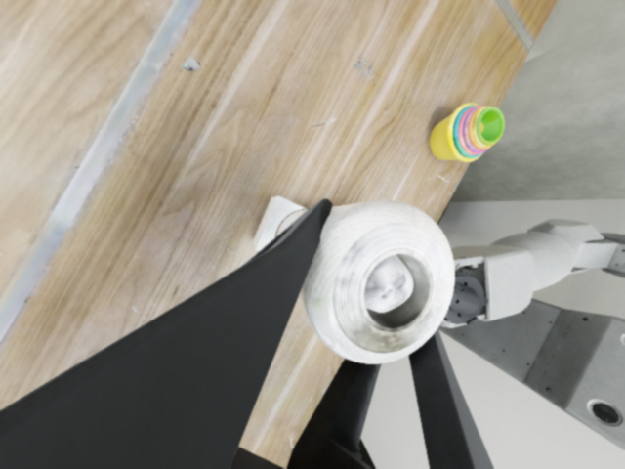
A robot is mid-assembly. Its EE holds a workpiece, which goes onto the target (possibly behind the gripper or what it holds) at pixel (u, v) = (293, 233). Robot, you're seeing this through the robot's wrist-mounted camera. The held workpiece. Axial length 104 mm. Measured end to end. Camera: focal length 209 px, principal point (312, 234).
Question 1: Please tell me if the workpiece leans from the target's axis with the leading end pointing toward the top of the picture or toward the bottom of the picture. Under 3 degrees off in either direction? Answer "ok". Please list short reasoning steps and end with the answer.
Leading end at (307, 241)
50 mm back along its center line: (330, 253)
If it were straight, that would be at (334, 257)
The difference has a component of 3.7 px toward the top of the picture
At about 1.9 px/mm, that's 3.7 / 1.9 = 1.9 mm
Its back end leans asin(1.9 / 50) = 2° that way, so its leading end points toward the bottom of the picture
So: ok
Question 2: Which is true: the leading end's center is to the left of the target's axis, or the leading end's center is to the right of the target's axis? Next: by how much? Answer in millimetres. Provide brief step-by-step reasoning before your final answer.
Leading end at (307, 241), target at (293, 233)
Gap along the axis ≈ 88.3 mm
Pushed straight on, it lands at (285, 228)
Its miss has a component of 8.0 px left
Scale that way ≈ 0.86 px/mm
Offset = 8.0 / 0.86 = 9.3 mm
So: Left, 9.3 mm
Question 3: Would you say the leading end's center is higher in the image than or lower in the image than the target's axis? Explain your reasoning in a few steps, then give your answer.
Leading end at (307, 241), target at (293, 233)
Gap along the axis ≈ 88.3 mm
Pushed straight on, it lands at (285, 228)
Its miss has a component of 5.5 px toward the top of the picture
Scale that way ≈ 0.86 px/mm
Offset = 5.5 / 0.86 = 6.4 mm
So: Higher
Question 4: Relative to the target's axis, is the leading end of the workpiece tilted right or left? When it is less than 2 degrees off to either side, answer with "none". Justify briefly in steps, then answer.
Leading end at (307, 241)
50 mm back along its center line: (330, 253)
If it were straight, that would be at (334, 257)
The difference has a component of 4.4 px left
At about 1.8 px/mm, that's 4.4 / 1.8 = 2.4 mm
Its back end leans asin(2.4 / 50) = 3° that way, so its leading end points right
So: Right
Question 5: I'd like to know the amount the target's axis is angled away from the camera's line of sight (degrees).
15 degrees
